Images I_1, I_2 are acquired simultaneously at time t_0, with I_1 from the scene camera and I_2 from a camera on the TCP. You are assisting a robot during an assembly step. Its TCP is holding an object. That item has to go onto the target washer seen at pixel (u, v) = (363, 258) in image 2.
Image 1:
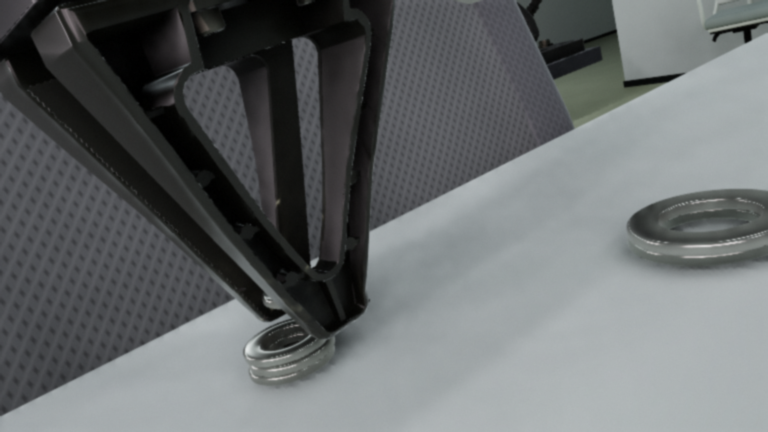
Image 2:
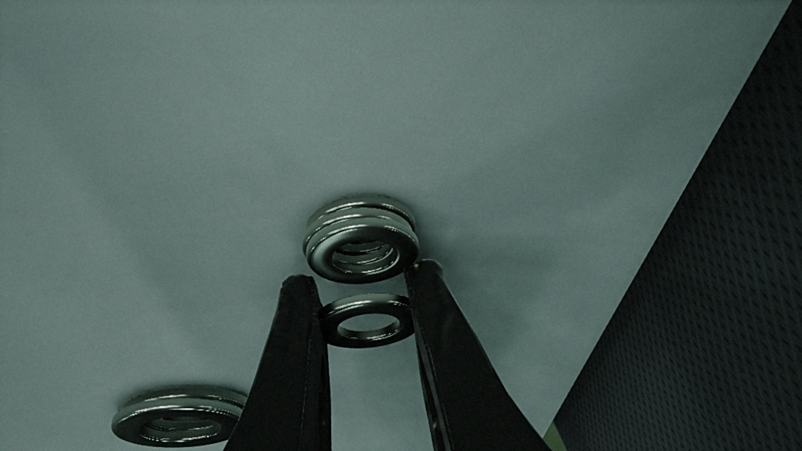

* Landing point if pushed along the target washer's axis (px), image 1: (315, 319)
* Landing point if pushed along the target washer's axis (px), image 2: (364, 280)
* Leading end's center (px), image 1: (306, 290)

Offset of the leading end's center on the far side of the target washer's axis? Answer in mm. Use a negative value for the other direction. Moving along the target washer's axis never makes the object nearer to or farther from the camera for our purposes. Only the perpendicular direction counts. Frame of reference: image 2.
8

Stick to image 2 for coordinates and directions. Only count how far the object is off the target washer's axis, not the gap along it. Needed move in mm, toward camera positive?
8 mm
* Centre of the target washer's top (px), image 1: (285, 335)
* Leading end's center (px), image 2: (367, 317)
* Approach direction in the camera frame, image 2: [-0.11, -0.83, 0.55]

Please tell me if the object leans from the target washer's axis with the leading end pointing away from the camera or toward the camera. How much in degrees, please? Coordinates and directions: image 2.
Toward, 1°
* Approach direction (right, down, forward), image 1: [0.26, 0.93, 0.25]
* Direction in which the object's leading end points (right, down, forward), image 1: [0.24, 0.94, 0.24]
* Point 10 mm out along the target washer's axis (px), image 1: (271, 295)

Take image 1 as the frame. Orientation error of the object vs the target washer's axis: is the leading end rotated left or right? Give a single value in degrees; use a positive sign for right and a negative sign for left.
-1

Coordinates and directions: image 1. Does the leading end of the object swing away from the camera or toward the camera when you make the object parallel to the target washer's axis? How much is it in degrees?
Away, 1°
